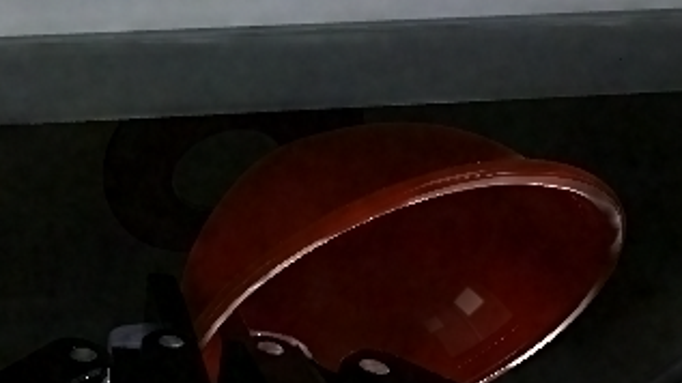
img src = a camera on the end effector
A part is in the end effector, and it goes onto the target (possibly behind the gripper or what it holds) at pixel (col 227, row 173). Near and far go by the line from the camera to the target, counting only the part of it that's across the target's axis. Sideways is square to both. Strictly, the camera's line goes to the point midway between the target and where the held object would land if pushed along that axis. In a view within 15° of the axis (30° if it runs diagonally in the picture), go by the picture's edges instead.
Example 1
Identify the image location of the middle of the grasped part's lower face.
(298, 200)

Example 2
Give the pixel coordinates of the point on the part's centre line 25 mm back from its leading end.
(337, 259)

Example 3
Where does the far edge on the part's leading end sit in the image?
(315, 247)

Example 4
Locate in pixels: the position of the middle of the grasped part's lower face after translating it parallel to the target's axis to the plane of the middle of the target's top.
(278, 157)

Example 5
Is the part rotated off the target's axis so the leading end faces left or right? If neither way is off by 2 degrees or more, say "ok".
left

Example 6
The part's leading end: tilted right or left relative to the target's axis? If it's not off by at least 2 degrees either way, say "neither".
left
